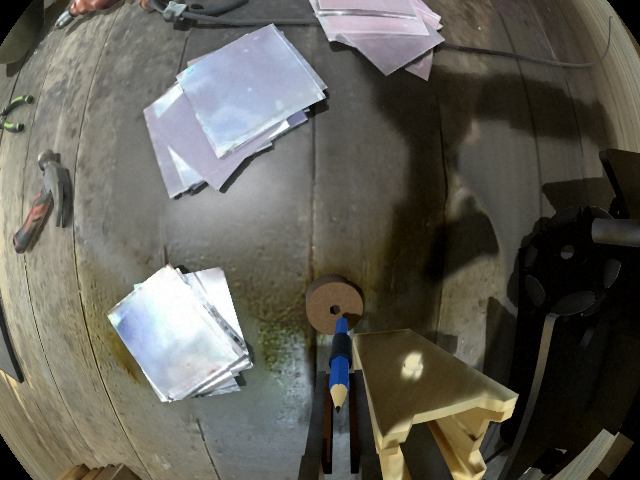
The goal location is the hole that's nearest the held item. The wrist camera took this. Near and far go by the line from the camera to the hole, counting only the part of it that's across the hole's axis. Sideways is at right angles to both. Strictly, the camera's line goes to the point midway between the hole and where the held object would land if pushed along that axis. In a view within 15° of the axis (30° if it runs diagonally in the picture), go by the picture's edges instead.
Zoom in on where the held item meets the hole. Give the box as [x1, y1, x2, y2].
[300, 270, 400, 370]
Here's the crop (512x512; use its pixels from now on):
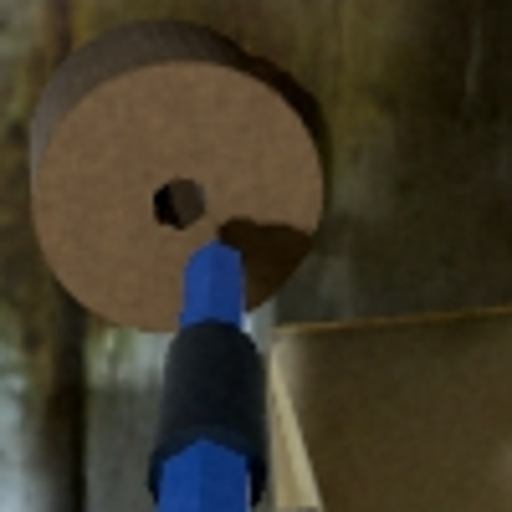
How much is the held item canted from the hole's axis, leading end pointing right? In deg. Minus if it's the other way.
6
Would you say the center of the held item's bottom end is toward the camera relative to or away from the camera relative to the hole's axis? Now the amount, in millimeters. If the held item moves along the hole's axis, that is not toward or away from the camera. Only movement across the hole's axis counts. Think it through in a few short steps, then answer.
Leading end at [215, 268], hole at [180, 203]
Gap along the axis ≈ 25.3 mm
Pushed straight in, it lands at [193, 214]
Its miss has a component of 14.6 px away from the camera
Scale that way ≈ 5.28 px/mm
Offset = 14.6 / 5.28 = 2.8 mm
So: away, 2.8 mm
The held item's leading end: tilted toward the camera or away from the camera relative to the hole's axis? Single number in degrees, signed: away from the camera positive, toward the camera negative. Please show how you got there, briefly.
If it were straight, the held item would be seen about 24° from end-on
It's seen about 15° from end-on
Its rear end leans 24 - 15 = 9° toward the camera, so its leading end points away from the camera
So: 9
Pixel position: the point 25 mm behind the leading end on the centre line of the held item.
[213, 315]
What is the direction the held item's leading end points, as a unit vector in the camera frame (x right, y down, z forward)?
[0.09, 0.05, 0.99]
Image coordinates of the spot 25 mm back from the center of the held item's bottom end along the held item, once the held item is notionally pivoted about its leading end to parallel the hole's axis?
[242, 334]
